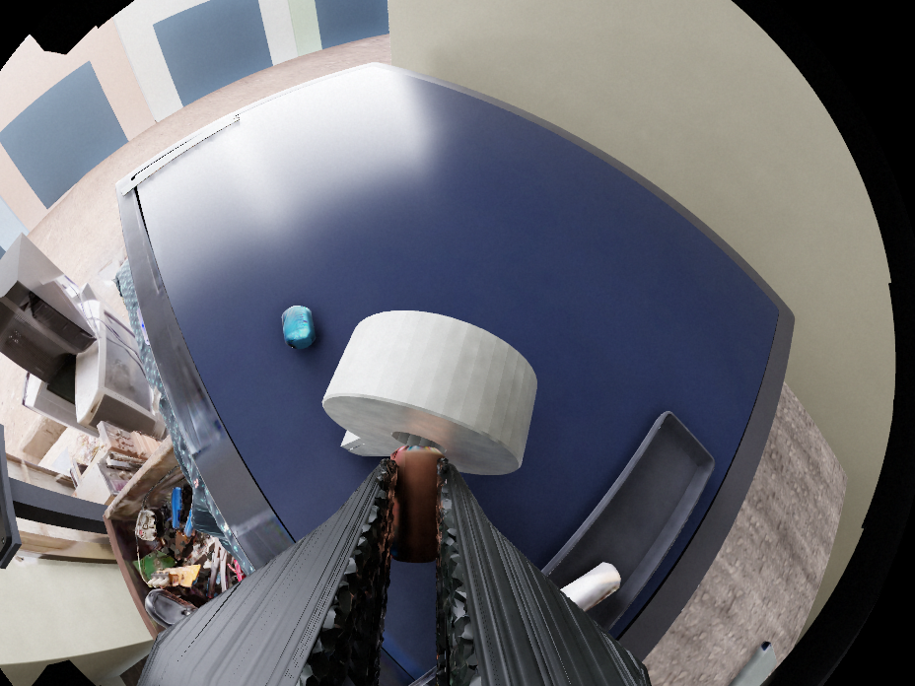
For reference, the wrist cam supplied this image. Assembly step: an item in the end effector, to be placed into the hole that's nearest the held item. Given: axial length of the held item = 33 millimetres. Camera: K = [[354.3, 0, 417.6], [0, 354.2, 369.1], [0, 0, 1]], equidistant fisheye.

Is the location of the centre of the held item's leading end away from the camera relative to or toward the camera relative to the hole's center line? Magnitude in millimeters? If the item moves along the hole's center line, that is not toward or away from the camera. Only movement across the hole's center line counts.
toward, 2 mm
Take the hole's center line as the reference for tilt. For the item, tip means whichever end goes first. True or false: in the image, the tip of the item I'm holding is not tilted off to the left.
False
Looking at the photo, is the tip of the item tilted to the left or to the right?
To the left.
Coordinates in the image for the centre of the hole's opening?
(418, 443)
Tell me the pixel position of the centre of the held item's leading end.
(418, 448)
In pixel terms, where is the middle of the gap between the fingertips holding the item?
(417, 477)
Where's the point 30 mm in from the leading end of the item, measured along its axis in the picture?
(413, 550)
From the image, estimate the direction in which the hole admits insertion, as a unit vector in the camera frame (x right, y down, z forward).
[0.30, -0.86, 0.41]
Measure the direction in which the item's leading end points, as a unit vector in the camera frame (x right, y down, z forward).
[0.04, -0.93, 0.37]
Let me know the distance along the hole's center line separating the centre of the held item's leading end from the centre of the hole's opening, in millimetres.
2 mm
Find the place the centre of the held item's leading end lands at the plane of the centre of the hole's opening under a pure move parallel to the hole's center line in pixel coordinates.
(420, 442)
